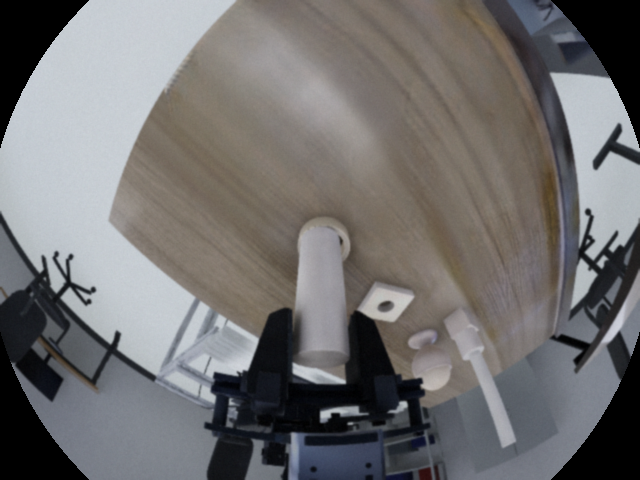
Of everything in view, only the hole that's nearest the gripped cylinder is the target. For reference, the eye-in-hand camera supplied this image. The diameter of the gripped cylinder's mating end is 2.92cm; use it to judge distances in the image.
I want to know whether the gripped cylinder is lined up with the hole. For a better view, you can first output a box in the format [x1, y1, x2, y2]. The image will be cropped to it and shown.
[220, 190, 430, 400]
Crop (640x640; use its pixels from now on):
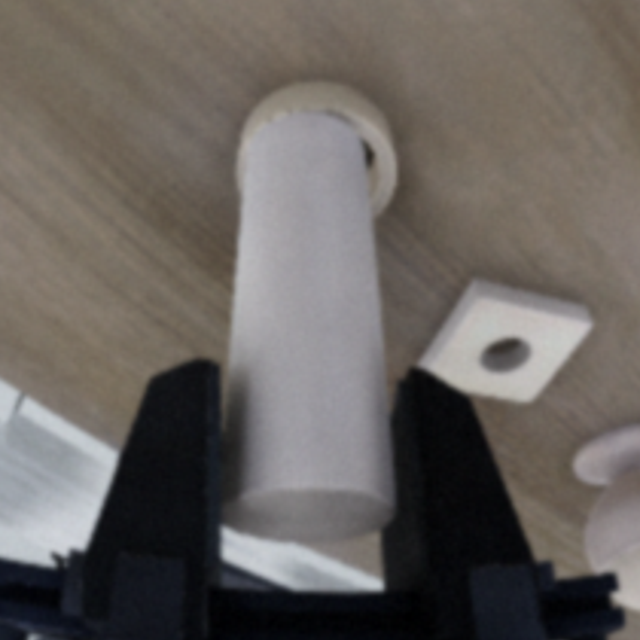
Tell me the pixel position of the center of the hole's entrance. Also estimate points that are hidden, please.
[316, 179]
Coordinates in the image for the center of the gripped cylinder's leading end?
[306, 158]
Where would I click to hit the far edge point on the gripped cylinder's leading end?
[305, 201]
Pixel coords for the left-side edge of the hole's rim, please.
[251, 178]
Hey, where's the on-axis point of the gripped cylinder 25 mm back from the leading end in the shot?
[306, 233]
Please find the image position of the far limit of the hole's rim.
[315, 230]
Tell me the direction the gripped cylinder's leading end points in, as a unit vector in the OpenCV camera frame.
[-0.01, -0.65, 0.76]
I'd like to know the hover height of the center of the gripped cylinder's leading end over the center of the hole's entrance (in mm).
2.5
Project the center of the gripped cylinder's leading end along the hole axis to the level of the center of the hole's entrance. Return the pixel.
[306, 153]
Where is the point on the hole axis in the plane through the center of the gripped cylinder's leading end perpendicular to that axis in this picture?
[316, 184]
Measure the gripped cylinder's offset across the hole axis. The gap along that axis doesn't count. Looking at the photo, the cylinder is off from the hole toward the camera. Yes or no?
Yes
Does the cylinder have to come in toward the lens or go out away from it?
out
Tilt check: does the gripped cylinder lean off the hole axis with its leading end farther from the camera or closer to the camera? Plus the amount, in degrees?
9° closer
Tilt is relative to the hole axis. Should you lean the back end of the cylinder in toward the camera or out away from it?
toward
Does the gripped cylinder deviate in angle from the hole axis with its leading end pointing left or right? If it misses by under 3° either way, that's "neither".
neither
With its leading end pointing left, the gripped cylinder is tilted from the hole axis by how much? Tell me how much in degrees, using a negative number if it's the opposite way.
+1
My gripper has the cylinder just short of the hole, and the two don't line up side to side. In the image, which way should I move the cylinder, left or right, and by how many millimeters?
Right, 2.7 mm
